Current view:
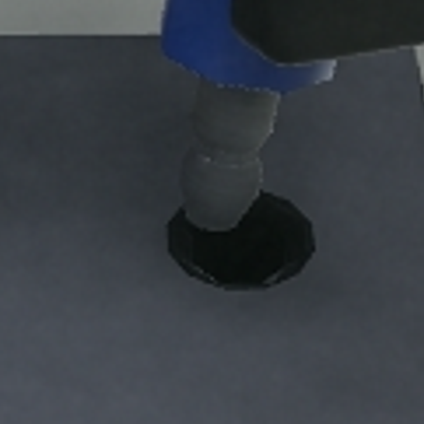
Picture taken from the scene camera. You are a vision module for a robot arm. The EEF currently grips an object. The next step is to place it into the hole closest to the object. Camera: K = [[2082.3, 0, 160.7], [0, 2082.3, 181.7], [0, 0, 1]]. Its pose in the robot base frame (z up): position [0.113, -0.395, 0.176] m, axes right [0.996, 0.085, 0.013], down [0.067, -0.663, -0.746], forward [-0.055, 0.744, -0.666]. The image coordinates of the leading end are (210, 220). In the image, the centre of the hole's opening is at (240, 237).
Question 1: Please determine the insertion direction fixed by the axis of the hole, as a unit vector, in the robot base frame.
[0.00, 0.00, -1.00]

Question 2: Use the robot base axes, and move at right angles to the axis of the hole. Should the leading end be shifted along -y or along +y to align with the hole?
+y

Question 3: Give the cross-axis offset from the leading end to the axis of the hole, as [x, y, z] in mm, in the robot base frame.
[2.9, 5.0, 0.0]

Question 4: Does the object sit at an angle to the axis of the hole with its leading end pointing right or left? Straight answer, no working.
Left

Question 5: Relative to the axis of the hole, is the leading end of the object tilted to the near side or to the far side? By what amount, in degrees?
Near side, 15°

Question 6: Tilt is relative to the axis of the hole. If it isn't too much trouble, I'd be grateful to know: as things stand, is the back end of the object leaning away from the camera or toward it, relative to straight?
Away

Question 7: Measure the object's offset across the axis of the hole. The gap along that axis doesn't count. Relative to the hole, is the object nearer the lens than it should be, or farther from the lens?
Nearer

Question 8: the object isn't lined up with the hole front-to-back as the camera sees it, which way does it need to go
back, away from the camera

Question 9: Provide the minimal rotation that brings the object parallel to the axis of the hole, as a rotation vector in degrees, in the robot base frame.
[15, -8, 0]

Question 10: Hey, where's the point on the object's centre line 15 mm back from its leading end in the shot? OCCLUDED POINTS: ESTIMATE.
(238, 83)

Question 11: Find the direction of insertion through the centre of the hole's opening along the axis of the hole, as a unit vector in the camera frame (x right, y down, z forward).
[-0.01, 0.75, 0.67]

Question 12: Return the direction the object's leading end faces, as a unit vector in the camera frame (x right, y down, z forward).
[-0.17, 0.88, 0.45]

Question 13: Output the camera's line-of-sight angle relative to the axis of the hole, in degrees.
47°

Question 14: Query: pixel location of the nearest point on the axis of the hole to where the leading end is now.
(243, 188)

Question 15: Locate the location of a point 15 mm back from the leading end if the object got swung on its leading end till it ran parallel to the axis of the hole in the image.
(215, 102)

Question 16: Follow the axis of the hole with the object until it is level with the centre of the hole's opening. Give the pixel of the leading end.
(208, 269)
